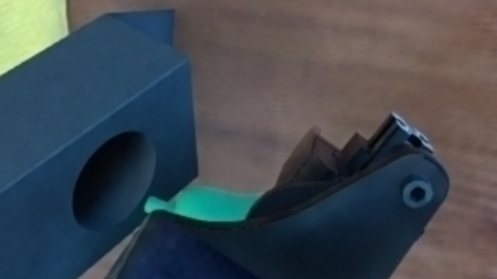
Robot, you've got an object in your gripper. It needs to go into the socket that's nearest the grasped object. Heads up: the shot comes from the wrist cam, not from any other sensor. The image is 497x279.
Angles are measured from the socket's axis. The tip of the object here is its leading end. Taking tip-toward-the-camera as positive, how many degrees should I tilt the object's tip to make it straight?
-35 degrees
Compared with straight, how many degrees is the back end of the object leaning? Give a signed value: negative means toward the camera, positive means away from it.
+35°
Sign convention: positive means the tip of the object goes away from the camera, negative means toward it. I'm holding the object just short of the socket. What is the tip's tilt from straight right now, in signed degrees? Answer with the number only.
-35
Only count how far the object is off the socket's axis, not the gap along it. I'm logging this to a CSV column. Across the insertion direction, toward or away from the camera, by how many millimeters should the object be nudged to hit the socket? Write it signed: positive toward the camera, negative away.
11
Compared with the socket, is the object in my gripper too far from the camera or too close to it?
It's too far from the camera.
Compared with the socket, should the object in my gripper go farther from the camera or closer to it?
It should go closer to the camera.
